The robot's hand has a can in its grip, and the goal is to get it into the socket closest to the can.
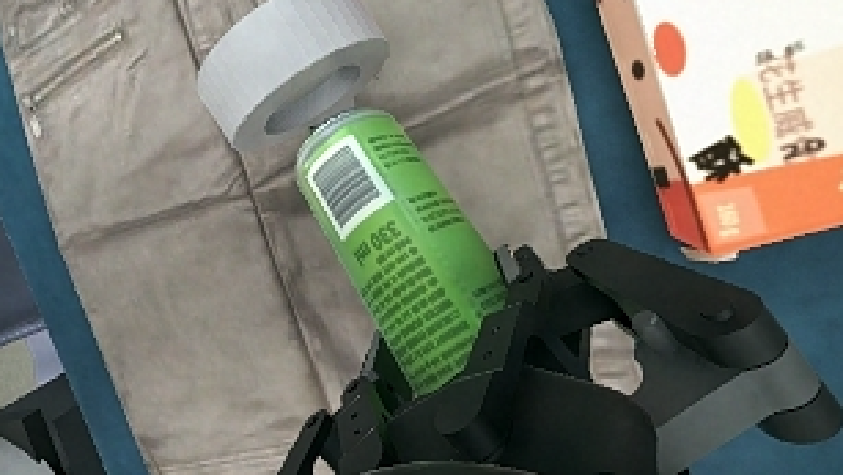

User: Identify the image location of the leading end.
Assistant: x=340, y=142

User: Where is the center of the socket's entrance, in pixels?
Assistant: x=313, y=101

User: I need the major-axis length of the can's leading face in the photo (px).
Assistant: 96 px

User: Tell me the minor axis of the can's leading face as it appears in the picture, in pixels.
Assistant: 53 px

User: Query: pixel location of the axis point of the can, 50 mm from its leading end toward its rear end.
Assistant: x=391, y=222

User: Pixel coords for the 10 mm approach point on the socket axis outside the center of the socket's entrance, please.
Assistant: x=324, y=117

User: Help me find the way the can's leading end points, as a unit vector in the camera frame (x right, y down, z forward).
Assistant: [-0.48, -0.79, 0.38]

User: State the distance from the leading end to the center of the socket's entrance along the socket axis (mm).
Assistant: 26.3 mm

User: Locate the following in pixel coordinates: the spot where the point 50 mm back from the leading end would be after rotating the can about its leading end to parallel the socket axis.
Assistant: x=394, y=226

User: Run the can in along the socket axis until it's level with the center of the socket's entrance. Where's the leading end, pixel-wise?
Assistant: x=311, y=97

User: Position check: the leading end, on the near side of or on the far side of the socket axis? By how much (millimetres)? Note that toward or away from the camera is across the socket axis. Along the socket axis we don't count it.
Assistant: Unclear from this view: probably between 13.0 mm to the near side and 8.0 mm to the far side. I'd look again from closer, or from another side.

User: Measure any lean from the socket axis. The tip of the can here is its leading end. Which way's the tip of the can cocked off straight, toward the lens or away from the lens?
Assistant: Away

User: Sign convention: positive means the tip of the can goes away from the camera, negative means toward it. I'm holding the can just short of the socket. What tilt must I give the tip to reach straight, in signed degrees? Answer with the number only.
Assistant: -23

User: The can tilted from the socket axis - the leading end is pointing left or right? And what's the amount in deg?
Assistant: 0°
